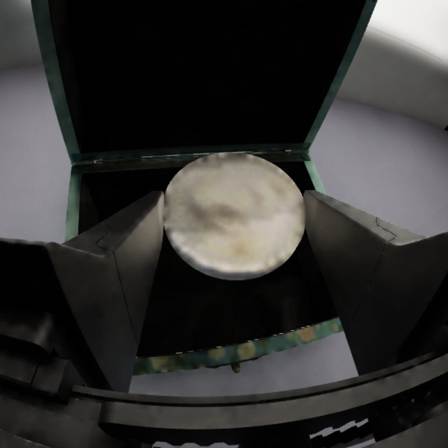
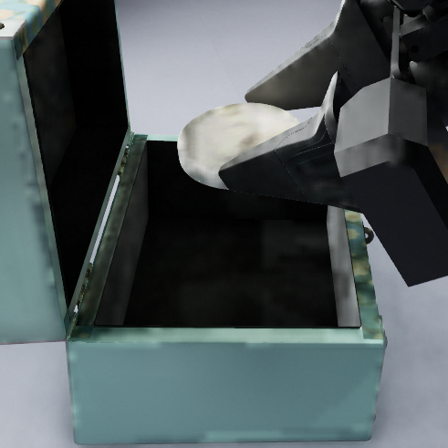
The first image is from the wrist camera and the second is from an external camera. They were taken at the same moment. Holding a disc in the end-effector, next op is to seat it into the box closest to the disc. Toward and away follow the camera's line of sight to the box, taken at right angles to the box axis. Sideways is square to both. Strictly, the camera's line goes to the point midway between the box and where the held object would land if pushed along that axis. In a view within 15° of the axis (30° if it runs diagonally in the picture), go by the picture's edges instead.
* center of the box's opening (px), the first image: (215, 245)
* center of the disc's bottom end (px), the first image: (233, 215)
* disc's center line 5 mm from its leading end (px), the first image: (234, 209)
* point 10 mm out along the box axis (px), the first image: (219, 238)
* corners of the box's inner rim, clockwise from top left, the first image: (82, 173), (303, 161), (356, 310), (81, 359)
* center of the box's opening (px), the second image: (237, 219)
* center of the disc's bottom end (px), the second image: (242, 151)
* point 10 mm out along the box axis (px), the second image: (238, 201)
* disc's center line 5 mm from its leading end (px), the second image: (241, 142)
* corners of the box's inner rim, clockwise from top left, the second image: (146, 140), (334, 147), (361, 327), (93, 325)
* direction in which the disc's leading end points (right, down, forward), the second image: [0.00, 0.85, 0.53]
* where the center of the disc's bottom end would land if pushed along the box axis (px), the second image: (239, 217)
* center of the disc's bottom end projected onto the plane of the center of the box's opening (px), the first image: (219, 247)

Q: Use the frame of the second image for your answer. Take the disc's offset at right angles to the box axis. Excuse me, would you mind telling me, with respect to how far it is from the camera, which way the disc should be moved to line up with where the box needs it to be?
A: Nearer the camera

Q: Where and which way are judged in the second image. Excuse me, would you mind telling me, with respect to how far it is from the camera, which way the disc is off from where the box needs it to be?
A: Too far from the camera

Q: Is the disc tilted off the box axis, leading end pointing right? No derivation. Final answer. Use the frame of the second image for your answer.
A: yes

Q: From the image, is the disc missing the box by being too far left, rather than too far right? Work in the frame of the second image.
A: No

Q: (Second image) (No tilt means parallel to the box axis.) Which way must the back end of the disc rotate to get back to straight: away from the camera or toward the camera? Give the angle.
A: Away from the camera, 5°

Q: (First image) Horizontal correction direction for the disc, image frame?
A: left

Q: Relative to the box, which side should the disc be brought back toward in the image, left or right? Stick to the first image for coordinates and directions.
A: Left
